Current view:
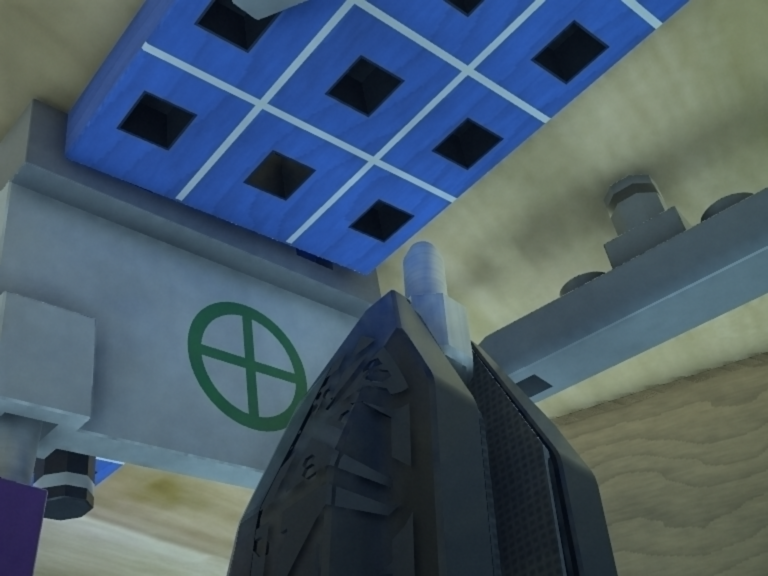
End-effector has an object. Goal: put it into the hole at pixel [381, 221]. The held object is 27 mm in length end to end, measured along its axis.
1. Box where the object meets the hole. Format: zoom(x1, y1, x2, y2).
zoom(290, 70, 610, 390)
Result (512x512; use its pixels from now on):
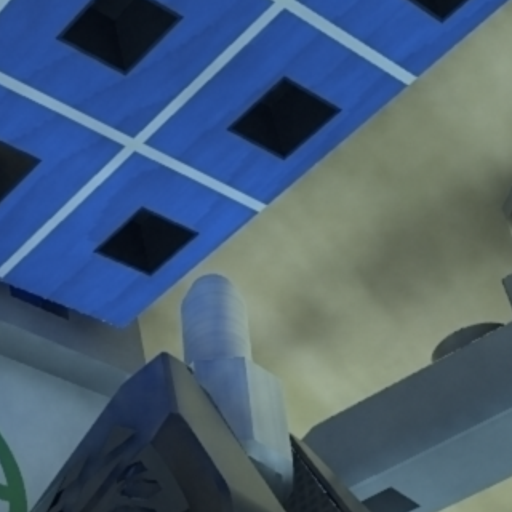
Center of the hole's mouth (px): (146, 242)
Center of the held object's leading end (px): (211, 288)
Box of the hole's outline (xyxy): [96, 209, 195, 273]
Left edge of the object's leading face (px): (185, 292)
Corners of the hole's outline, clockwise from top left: (96, 250), (142, 209), (195, 234), (150, 273)
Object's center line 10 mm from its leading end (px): (217, 357)
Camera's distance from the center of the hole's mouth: 15.4 cm
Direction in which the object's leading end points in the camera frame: [-0.03, -0.68, 0.73]
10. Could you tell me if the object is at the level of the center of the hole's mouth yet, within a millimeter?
No
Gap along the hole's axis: 14.6 mm
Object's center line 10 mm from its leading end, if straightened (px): (229, 369)
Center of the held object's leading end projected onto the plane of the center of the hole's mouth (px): (187, 181)
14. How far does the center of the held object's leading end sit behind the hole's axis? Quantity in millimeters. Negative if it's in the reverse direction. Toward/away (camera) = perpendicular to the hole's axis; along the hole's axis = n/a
-8.3
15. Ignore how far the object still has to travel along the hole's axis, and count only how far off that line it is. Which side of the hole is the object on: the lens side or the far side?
the lens side
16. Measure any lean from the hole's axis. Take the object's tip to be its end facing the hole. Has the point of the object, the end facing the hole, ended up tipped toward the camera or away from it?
Away from it
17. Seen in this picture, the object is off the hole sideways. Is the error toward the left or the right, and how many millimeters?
Toward the right, 5.7 mm
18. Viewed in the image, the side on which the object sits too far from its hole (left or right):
Right
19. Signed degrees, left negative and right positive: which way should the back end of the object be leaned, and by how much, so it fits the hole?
+5.3°
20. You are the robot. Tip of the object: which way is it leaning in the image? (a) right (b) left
a
